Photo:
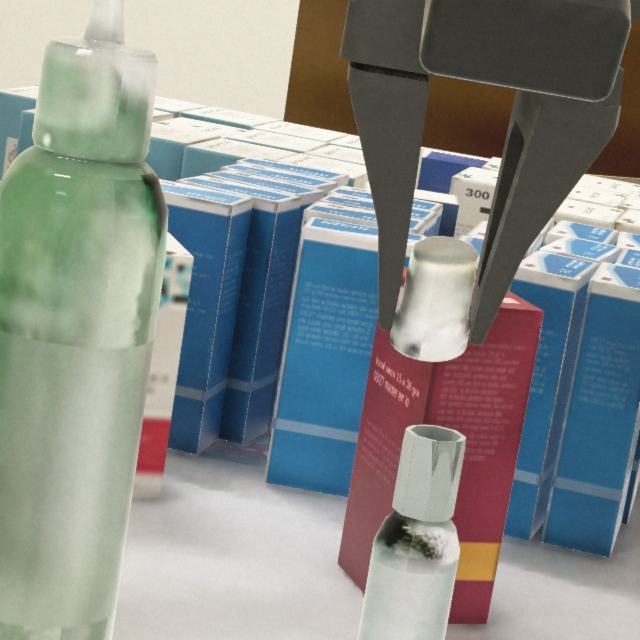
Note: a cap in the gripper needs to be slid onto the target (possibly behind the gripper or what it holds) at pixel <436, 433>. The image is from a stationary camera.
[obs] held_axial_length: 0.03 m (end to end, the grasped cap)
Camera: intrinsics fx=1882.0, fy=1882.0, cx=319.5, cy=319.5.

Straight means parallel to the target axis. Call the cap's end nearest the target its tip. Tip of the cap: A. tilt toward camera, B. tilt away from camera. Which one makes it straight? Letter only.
A

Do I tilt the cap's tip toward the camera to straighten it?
Yes.

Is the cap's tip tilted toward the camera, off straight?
No.

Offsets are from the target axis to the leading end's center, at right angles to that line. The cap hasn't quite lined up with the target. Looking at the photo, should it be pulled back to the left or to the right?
It should be pulled back to the right.
